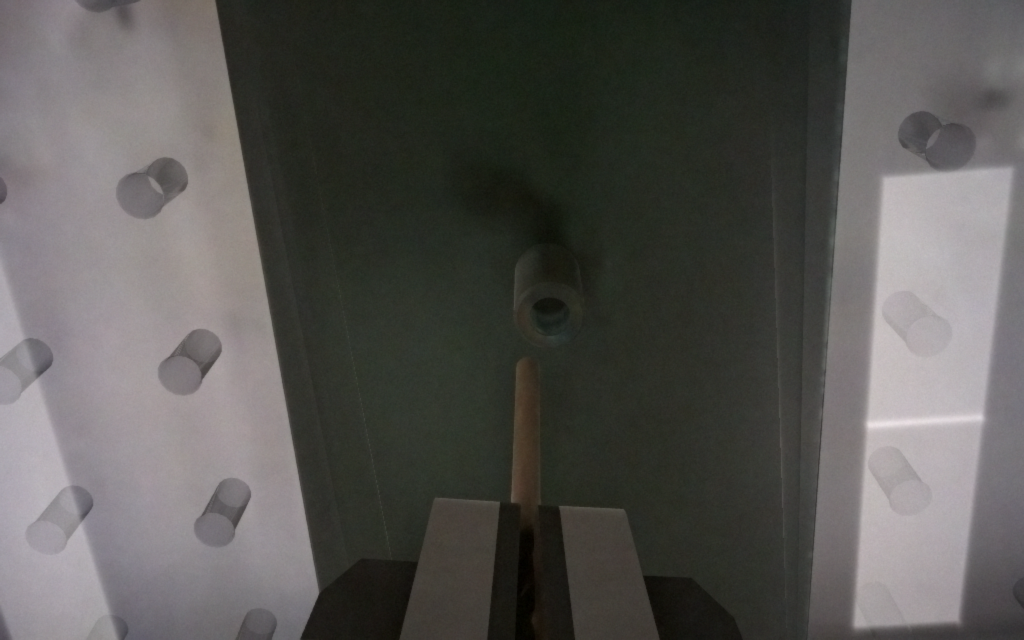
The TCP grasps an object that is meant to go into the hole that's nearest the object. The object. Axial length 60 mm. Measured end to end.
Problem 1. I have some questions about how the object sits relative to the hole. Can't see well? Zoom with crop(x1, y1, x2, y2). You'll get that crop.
crop(370, 280, 650, 560)
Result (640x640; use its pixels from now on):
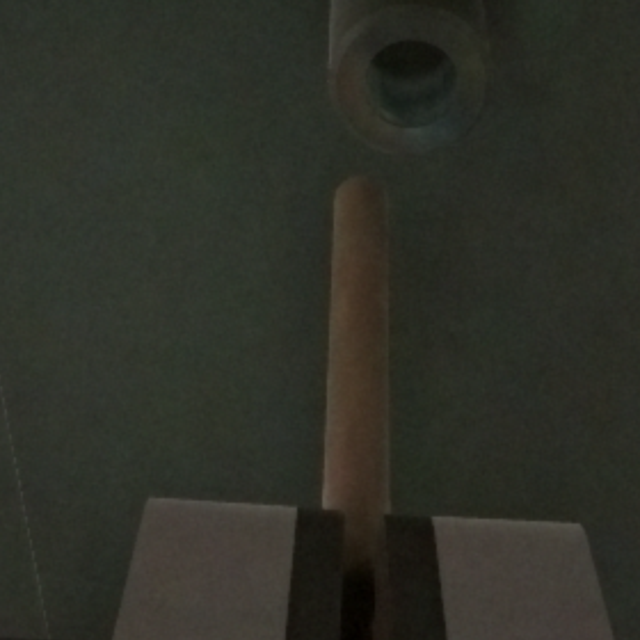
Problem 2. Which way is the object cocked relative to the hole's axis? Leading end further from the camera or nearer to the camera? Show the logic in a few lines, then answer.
Leading end at (361, 196)
30 mm back along its center line: (353, 639)
If it were straight, that would be at (363, 575)
The difference has a component of 65.9 px further from the camera
At about 24.29 px/mm, that's 65.9 / 24.29 = 2.7 mm
Its back end leans asin(2.7 / 30) = 5° that way, so its leading end points nearer to the camera
Final answer: Nearer
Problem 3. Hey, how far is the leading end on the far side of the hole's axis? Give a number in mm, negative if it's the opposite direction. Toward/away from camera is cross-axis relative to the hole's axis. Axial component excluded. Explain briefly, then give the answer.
Leading end at (361, 196), hole at (411, 84)
Gap along the axis ≈ 4.3 mm
Pushed straight in, it lands at (361, 158)
Its miss has a component of 72.3 px further from the camera
Scale that way ≈ 18.97 px/mm
Offset = 72.3 / 18.97 = 3.8 mm
Final answer: 3.8
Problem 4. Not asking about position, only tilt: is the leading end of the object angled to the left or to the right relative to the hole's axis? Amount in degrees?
Right, 1°
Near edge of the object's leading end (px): (360, 173)
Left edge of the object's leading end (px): (334, 197)
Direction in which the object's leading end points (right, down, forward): [0.02, -0.47, 0.88]
